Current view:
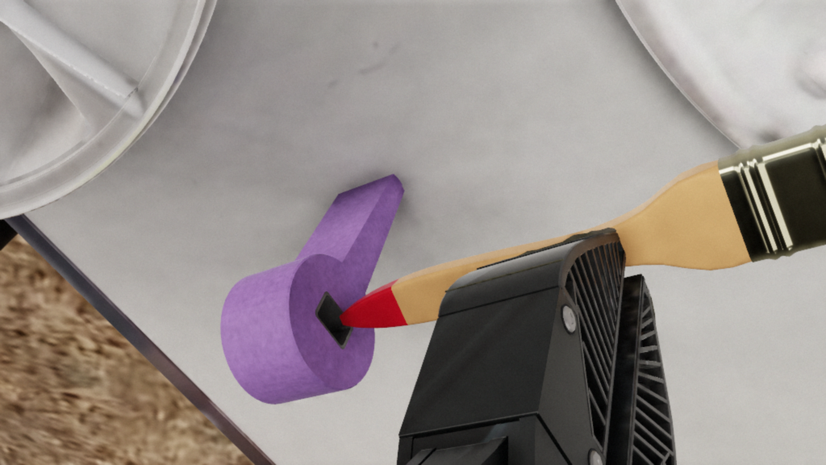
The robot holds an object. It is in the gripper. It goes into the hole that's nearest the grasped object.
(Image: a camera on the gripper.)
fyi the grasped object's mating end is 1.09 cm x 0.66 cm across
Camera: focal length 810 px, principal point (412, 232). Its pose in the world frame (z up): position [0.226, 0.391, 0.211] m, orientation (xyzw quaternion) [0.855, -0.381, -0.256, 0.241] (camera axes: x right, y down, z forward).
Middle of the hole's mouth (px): (334, 320)
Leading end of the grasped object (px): (344, 318)
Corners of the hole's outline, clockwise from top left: (327, 293), (351, 325), (342, 347), (316, 314)
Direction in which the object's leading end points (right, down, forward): [-0.83, 0.27, 0.49]
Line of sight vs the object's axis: 54 deg
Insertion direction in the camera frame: [-0.83, 0.26, 0.49]

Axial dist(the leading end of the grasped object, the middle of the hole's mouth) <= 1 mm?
Yes
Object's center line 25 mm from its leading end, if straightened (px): (420, 297)
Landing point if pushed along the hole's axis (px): (343, 318)

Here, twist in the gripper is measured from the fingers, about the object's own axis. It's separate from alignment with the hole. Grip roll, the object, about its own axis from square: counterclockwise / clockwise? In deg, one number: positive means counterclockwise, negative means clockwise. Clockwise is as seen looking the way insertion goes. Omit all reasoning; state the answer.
-17

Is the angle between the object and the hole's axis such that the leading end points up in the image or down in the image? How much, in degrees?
0 deg

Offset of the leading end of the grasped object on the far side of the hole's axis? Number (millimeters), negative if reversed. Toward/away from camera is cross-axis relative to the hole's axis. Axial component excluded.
4

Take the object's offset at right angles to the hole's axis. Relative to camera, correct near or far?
Near

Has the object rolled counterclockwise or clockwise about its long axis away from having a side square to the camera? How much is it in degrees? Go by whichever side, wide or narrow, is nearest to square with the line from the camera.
18 deg counterclockwise

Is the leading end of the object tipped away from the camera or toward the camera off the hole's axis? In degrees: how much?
0 deg

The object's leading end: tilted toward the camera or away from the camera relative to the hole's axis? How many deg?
0 deg

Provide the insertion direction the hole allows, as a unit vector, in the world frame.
[-0.93, 0.38, 0.00]

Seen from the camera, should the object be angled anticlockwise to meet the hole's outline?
Yes

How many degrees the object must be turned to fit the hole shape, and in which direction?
17° counterclockwise

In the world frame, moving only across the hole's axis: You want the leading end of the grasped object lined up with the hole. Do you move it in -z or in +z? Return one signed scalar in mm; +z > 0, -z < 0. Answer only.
3

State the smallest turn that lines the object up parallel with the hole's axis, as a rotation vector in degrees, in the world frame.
[0, 0, 0]
